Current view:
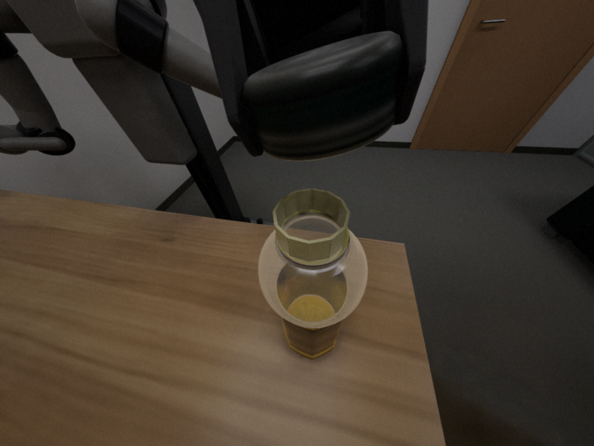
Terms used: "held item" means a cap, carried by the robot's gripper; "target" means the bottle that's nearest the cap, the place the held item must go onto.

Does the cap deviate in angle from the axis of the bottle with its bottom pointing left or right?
right

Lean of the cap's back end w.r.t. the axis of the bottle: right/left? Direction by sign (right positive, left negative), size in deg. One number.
-10.4

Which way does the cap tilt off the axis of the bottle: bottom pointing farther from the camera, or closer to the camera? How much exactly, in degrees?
closer, 0.7°

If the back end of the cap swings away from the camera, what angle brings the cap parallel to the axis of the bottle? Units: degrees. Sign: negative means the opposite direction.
-0.7

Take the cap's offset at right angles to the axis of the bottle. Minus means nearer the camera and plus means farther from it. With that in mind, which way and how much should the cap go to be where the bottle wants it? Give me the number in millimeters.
-3 mm

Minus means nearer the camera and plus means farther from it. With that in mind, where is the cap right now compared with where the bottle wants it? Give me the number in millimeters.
+3 mm

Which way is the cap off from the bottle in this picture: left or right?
right

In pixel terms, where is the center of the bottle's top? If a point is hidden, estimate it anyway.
(310, 211)

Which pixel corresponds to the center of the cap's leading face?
(323, 128)

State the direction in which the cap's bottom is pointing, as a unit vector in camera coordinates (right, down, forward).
[0.24, 0.67, 0.70]

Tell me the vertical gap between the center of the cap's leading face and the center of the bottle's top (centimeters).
3.5 cm

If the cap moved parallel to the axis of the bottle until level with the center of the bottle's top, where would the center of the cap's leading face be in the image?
(319, 207)

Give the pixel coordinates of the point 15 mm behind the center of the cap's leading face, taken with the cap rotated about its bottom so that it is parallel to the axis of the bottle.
(326, 67)
